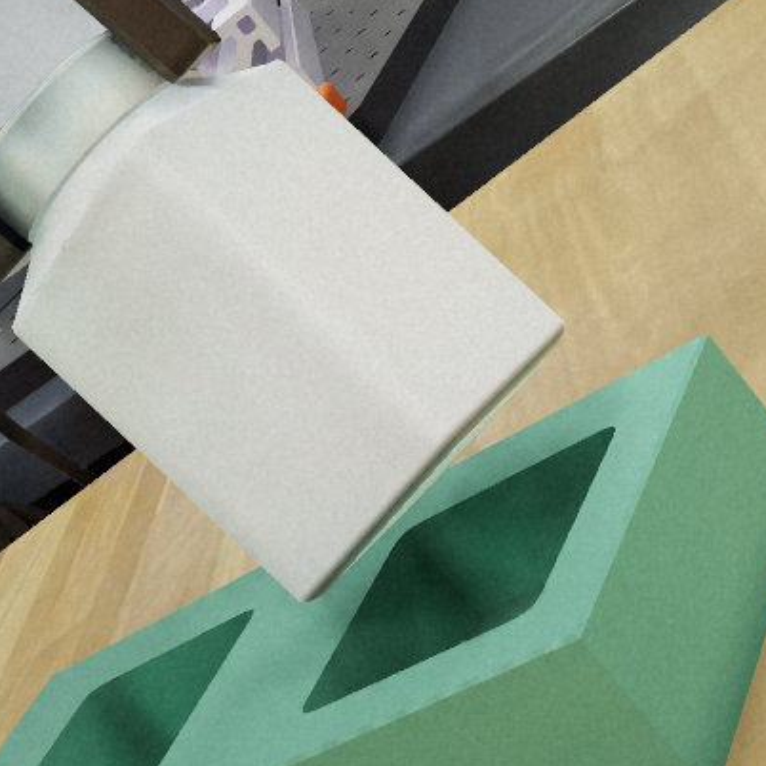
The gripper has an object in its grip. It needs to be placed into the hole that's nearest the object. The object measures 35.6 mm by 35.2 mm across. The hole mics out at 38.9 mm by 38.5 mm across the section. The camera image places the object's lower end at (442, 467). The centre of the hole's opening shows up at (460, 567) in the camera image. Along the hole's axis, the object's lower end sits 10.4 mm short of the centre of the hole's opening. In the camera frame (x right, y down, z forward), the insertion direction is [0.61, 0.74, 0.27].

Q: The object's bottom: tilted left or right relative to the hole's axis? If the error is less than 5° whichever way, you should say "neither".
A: Right
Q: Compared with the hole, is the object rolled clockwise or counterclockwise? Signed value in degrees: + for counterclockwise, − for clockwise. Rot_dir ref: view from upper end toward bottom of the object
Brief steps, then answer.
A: Across its bottom, its midline runs from (369, 549) to (521, 379)
Matched to the hole, that would run from (370, 549) to (521, 379)
So it's rolled about 1° counterclockwise
Answer: +1
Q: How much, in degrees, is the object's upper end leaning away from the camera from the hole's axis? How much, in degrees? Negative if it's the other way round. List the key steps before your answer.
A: If it were straight, the object would be seen about 73° from end-on
It's seen about 92° from end-on
Its upper end leans 92 - 73 = 19° farther from the camera, so its bottom points closer to the camera
Answer: +19
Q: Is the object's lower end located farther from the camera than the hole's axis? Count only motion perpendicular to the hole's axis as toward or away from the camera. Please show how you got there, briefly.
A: Bottom at (442, 467), hole at (460, 567)
Gap along the axis ≈ 10.4 mm
Pushed straight in, it lands at (494, 529)
Its miss has a component of 7.4 px farther from the camera
Scale that way ≈ 2.63 px/mm
Offset = 7.4 / 2.63 = 2.8 mm
Answer: Yes
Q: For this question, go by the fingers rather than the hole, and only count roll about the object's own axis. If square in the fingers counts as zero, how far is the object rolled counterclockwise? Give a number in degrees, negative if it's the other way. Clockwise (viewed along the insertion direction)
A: -28
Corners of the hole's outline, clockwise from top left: (401, 531), (621, 419), (533, 610), (295, 719)
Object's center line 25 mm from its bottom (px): (295, 330)
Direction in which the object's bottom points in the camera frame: [0.73, 0.68, -0.04]
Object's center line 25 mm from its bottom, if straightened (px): (314, 315)
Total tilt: 19°
